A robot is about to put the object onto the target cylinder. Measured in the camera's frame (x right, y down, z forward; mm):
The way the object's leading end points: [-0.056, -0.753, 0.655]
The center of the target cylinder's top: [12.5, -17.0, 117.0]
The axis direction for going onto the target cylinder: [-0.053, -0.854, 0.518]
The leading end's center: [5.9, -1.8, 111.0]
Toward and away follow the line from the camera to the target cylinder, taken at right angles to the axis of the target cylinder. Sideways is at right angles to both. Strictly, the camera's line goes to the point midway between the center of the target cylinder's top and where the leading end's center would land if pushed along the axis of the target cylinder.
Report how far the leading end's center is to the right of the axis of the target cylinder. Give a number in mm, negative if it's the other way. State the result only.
-7.7

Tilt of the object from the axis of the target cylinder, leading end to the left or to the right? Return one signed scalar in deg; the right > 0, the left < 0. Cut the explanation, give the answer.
-2

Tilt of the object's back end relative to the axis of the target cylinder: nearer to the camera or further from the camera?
nearer

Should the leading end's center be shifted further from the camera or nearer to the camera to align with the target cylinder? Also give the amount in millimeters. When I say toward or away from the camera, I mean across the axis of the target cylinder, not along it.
nearer, 1.7 mm
